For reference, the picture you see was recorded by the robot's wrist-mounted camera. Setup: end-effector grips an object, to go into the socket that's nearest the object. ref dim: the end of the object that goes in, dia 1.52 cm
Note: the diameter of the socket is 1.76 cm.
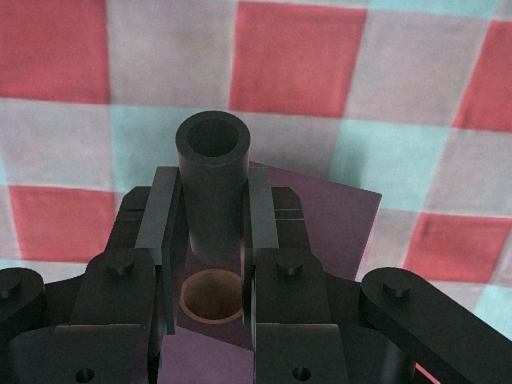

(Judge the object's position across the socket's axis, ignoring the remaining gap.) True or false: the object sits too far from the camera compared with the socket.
True
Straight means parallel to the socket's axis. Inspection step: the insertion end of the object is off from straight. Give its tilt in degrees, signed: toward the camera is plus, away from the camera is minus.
-15°
